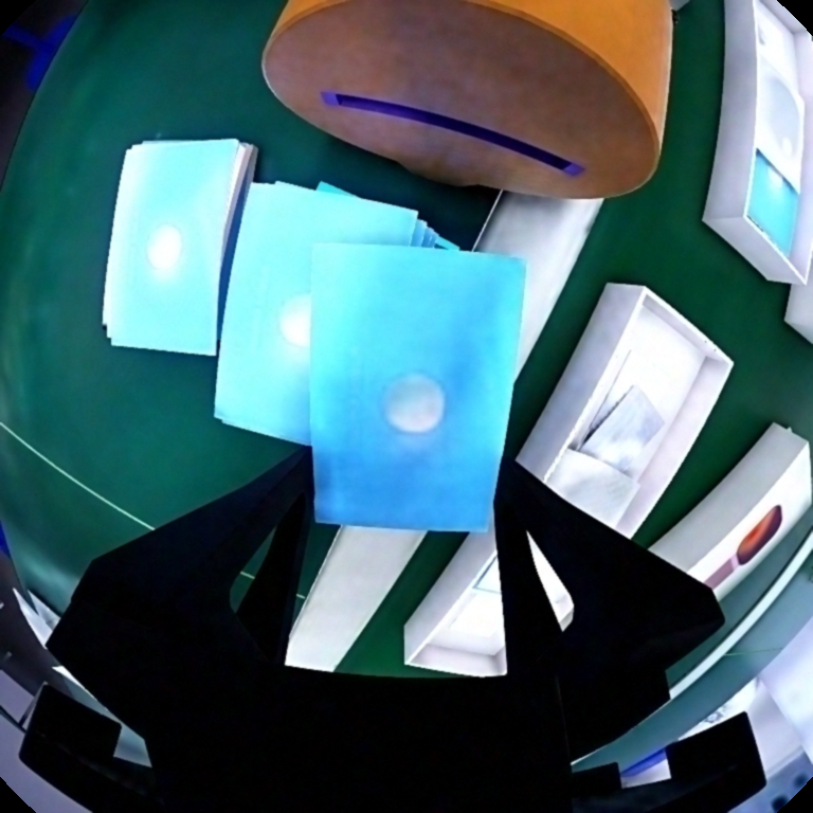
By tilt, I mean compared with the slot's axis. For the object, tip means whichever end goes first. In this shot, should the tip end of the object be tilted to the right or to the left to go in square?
It should be tilted to the right.
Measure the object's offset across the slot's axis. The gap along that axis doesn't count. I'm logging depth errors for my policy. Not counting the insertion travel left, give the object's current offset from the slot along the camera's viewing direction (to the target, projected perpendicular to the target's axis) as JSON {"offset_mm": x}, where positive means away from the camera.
{"offset_mm": 4.5}
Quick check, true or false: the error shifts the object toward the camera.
False
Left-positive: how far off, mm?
-0.6 mm
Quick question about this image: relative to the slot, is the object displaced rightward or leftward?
It's displaced rightward.
